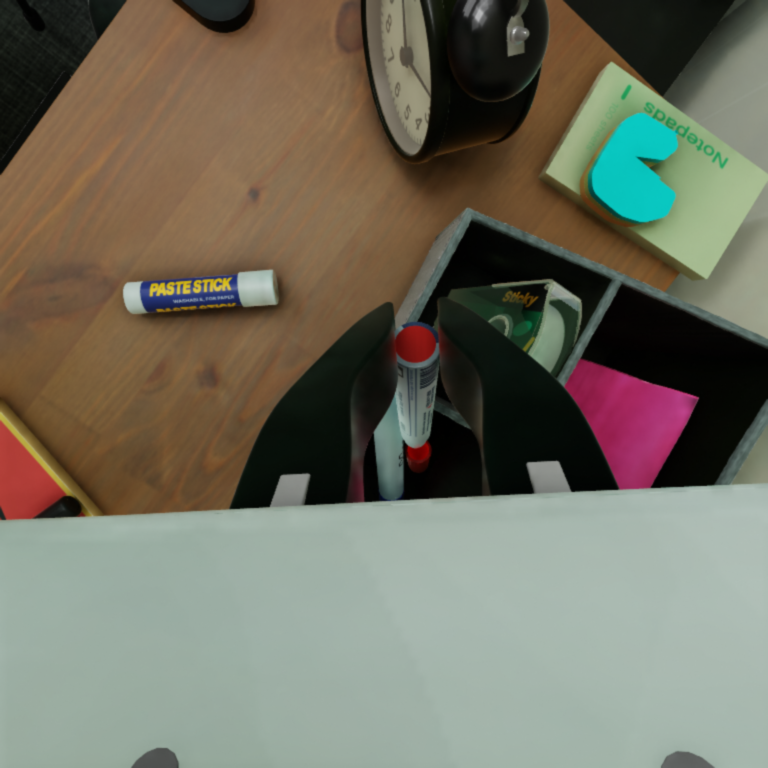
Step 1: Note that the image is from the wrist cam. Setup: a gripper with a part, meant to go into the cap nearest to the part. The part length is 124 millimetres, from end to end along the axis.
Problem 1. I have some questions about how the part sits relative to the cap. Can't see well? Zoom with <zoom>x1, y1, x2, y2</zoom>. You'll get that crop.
<zoom>370, 400, 470, 500</zoom>
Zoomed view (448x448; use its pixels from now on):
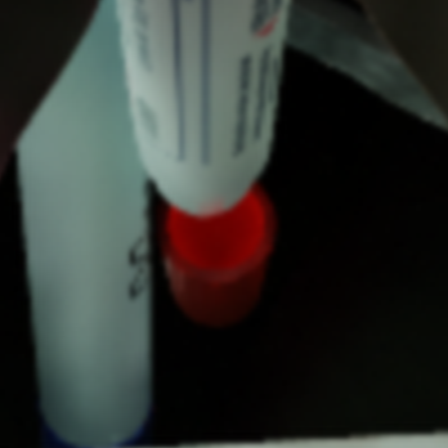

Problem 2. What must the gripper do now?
It's lined up and straight, so push it straight in.
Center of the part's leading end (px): (203, 205)
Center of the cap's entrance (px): (215, 223)
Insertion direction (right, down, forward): [0.07, 0.38, 0.92]
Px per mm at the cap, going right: 7.8

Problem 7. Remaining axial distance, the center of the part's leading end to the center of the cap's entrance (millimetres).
Hard to tell when looking along the axis: probably 0 to 27 mm. A look from the side would help.
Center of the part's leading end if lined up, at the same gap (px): (215, 208)
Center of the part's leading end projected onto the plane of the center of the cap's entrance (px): (204, 220)
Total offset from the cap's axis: 1.5 mm
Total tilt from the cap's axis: 1°
